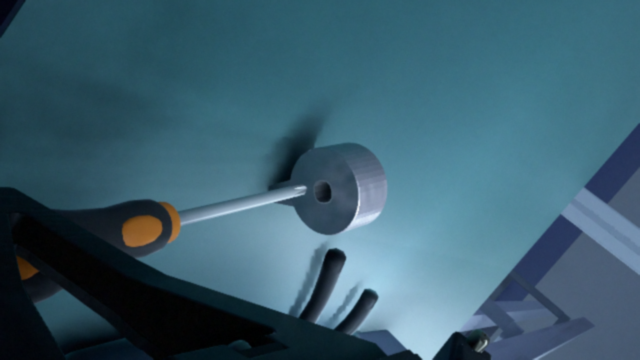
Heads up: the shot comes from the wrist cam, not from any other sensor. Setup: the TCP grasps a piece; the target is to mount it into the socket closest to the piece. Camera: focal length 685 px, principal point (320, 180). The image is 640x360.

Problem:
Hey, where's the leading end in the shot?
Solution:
(305, 188)

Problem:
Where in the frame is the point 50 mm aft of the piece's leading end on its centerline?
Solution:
(228, 206)

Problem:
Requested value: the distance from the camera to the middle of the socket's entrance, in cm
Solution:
25.6 cm

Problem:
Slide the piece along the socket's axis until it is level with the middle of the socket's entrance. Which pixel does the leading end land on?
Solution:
(308, 187)

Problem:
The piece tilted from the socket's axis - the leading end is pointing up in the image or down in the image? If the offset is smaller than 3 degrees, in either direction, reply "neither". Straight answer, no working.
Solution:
neither

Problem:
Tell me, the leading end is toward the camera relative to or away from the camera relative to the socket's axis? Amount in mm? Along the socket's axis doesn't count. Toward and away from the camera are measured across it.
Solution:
away, 6 mm

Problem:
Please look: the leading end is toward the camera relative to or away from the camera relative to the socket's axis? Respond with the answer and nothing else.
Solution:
away

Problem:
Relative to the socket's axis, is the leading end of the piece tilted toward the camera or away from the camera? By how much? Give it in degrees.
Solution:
away, 11 degrees

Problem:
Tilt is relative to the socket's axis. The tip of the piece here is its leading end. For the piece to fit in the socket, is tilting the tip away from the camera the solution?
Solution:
No
